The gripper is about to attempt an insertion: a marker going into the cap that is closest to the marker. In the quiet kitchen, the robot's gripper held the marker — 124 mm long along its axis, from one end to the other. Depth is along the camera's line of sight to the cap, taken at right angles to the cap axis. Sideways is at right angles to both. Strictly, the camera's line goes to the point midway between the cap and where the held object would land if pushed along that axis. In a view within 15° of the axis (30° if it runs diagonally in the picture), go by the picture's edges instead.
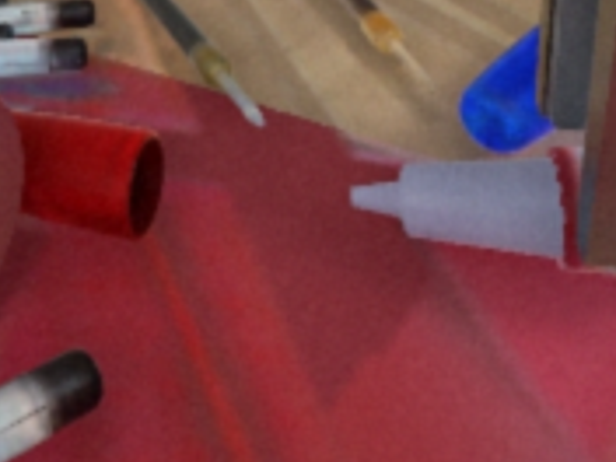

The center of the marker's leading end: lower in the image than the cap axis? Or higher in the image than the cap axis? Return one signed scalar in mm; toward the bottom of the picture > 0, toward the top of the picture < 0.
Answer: -4.1
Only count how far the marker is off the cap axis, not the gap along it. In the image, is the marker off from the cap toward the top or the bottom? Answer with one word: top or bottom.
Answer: top
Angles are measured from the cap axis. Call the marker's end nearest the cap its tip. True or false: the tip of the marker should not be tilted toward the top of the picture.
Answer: False
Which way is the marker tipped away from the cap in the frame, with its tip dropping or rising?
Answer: dropping
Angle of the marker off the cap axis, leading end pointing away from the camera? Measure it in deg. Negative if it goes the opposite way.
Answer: -4.4
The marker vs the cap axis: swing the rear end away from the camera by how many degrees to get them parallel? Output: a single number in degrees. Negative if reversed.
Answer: -4.4
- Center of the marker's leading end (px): (352, 196)
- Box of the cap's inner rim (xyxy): [129, 138, 163, 234]
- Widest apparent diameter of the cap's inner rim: 97 px
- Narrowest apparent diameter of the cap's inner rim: 30 px
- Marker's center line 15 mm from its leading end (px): (473, 203)
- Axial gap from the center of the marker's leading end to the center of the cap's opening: 29.7 mm
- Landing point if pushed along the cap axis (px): (144, 155)
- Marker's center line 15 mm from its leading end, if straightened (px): (474, 220)
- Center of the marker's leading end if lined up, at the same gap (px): (352, 229)
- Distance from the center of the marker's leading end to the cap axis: 5.3 mm
